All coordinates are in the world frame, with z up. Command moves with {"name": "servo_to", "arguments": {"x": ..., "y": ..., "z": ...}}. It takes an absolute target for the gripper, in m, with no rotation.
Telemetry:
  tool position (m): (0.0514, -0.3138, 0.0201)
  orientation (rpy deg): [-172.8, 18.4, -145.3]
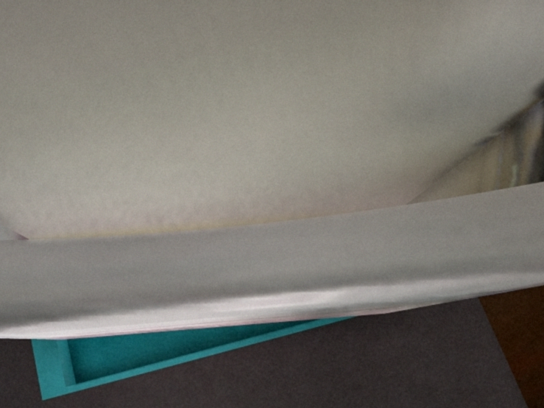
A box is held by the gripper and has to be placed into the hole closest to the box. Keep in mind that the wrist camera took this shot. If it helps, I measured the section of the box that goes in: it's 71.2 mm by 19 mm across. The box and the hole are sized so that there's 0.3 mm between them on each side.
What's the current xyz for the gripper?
(0.0514, -0.3138, 0.0201)

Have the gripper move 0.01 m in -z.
{"name": "servo_to", "arguments": {"x": 0.0514, "y": -0.3138, "z": 0.0101}}
